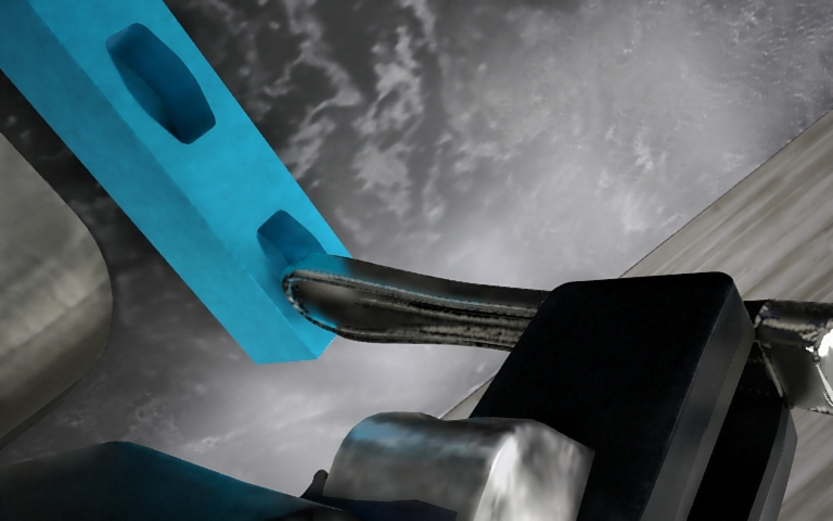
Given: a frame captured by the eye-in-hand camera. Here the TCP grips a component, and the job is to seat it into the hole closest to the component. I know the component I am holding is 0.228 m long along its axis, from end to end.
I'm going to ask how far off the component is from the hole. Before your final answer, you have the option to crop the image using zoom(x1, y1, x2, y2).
zoom(90, 80, 510, 500)
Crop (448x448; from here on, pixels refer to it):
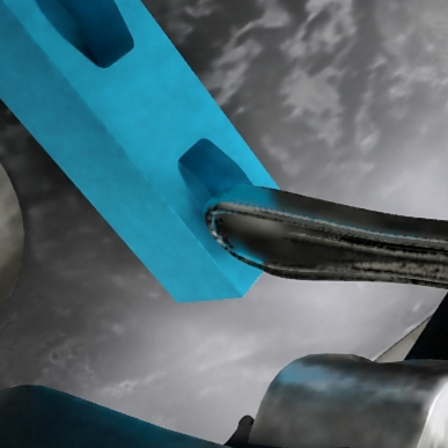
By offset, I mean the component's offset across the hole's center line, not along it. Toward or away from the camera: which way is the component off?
Toward the camera
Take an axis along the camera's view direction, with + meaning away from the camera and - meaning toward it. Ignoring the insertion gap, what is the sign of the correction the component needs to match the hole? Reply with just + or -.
+
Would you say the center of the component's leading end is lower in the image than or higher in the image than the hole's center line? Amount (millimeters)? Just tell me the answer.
6.9 mm lower
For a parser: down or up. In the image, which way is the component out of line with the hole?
down
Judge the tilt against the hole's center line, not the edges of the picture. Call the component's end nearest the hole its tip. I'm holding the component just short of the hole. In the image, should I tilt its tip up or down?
Down
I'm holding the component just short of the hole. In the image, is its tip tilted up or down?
Up
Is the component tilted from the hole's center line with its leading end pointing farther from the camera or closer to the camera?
farther
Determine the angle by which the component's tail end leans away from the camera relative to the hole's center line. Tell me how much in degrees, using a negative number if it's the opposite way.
-10
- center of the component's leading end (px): [222, 226]
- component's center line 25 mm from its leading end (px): [281, 233]
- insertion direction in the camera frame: [-0.68, 0.15, 0.71]
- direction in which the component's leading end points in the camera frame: [-0.59, -0.02, 0.81]
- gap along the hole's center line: 2.7 mm
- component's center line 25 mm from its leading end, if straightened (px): [294, 211]
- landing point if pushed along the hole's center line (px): [216, 228]
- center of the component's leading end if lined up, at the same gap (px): [232, 192]
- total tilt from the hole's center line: 12°
